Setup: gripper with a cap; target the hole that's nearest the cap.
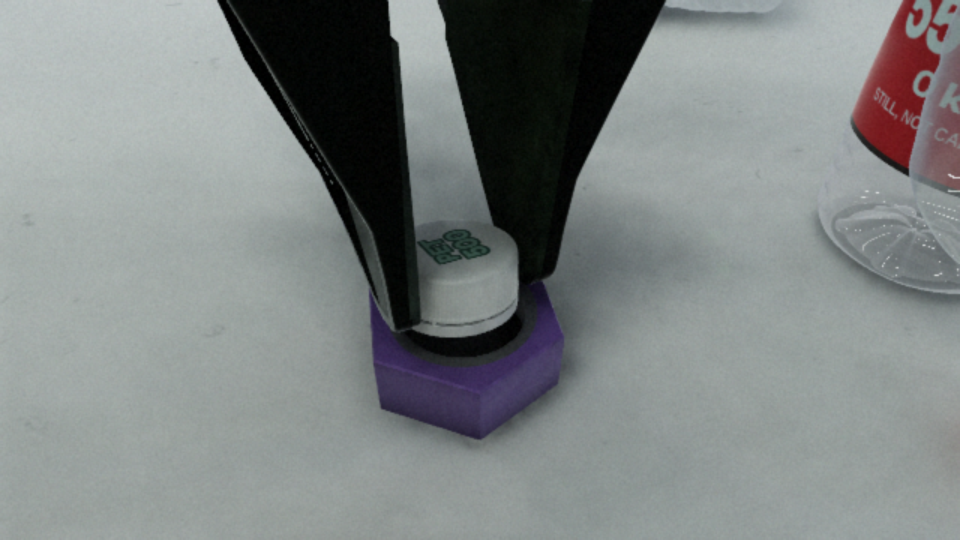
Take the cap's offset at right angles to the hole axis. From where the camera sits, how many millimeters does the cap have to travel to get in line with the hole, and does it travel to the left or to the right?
2 mm, to the right
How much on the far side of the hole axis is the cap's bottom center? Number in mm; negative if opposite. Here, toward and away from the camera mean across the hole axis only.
-1
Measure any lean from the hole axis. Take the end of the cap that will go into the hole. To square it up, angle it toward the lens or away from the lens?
Away from the lens
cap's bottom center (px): (454, 299)
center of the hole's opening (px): (462, 308)
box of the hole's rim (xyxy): [398, 267, 525, 357]
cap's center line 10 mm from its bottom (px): (453, 263)
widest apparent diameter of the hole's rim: 128 px
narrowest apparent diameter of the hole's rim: 90 px
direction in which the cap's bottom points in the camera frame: [0.01, 0.86, 0.51]
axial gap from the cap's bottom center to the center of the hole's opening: 4 mm
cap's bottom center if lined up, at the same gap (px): (462, 297)
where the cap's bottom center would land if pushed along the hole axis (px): (455, 310)
